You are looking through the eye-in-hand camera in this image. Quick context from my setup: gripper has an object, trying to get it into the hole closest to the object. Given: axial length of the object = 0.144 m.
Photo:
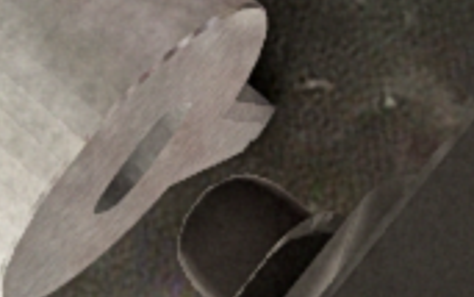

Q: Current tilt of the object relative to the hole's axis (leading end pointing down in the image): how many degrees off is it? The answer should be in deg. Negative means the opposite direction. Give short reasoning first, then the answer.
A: Leading end at (199, 203)
10 mm back along its center line: (250, 247)
If it were straight, that would be at (250, 247)
The difference has a component of 0.6 px down in the image
At about 6.98 px/mm, that's 0.6 / 6.98 = 0.1 mm
Its tail end leans asin(0.1 / 10) = 1° that way, so its leading end points up in the image
Answer: -1
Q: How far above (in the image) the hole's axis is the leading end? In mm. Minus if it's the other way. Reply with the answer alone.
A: 0.4
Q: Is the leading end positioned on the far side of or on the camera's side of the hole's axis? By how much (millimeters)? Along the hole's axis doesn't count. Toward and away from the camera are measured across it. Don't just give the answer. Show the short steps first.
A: Leading end at (199, 203), hole at (142, 158)
Gap along the axis ≈ 11.8 mm
Pushed straight in, it lands at (138, 151)
Its miss has a component of 7.2 px towards the camera
Scale that way ≈ 1.58 px/mm
Offset = 7.2 / 1.58 = 4.6 mm
Answer: 4.6 mm to the camera's side
